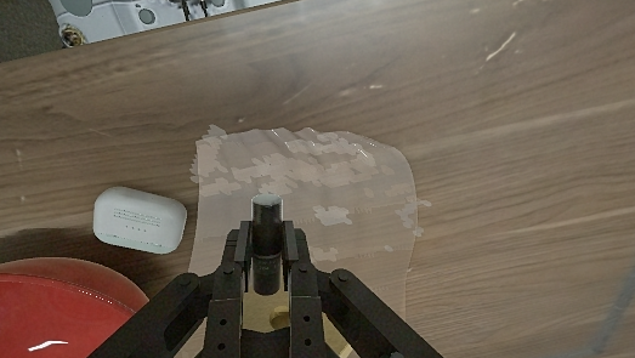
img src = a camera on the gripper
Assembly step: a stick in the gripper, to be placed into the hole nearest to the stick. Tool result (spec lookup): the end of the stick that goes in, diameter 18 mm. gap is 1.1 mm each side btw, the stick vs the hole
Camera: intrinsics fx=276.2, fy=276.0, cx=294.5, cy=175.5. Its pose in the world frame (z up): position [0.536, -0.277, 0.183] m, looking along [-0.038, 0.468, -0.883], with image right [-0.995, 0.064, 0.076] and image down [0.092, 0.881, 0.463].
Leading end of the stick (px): (266, 286)
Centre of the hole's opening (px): (283, 318)
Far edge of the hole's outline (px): (283, 305)
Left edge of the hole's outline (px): (269, 317)
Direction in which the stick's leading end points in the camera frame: [-0.04, 0.95, 0.30]
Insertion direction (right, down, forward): [-0.07, 0.89, 0.46]
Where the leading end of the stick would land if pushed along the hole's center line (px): (265, 318)
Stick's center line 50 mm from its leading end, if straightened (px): (268, 225)
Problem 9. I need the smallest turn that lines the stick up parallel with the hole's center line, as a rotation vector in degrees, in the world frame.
[-10, 1, -1]
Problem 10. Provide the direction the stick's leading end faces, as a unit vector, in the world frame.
[0.11, 0.98, 0.17]
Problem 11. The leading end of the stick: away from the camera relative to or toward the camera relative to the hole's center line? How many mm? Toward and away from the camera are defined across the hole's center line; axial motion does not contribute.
Toward, 1 mm
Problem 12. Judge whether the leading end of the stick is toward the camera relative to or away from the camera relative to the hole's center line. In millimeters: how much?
Toward, 1 mm
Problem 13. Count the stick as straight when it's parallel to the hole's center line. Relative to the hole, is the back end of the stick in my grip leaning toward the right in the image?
No
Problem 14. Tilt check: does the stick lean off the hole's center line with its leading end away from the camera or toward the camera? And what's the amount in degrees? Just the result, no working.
Toward, 9.7 degrees
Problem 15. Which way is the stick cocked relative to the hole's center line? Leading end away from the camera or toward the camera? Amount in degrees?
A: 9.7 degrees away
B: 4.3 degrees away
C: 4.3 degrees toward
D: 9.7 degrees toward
D
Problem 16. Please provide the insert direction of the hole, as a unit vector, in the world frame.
[0.14, 0.99, 0.00]
